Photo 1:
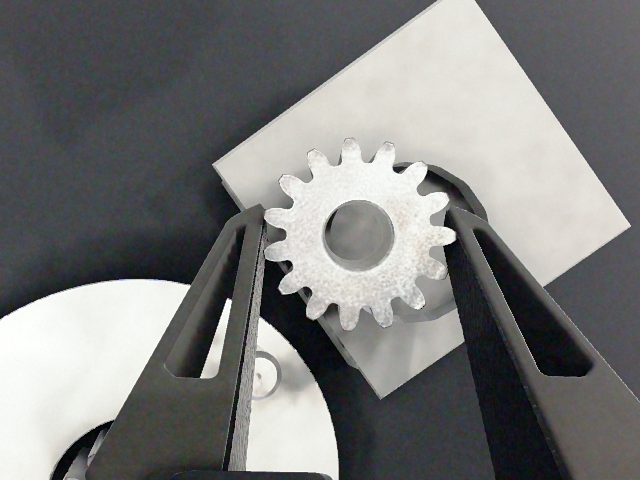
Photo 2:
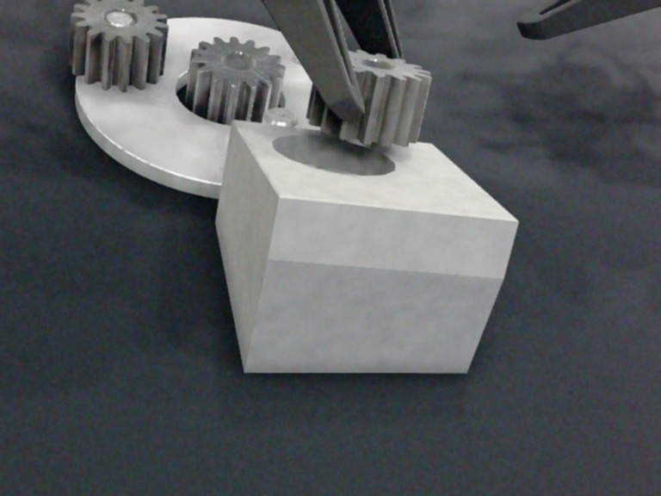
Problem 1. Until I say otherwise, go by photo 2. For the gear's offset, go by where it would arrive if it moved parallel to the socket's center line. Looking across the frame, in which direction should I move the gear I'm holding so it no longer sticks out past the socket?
To the left.
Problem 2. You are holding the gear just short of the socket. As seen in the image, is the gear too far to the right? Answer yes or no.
Yes
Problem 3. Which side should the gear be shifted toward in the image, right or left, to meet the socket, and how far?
Left, 8.0 mm
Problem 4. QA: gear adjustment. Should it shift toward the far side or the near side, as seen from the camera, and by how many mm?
Near side, 15.1 mm
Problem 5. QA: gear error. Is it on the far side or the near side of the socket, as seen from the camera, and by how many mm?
Far side, 15.1 mm
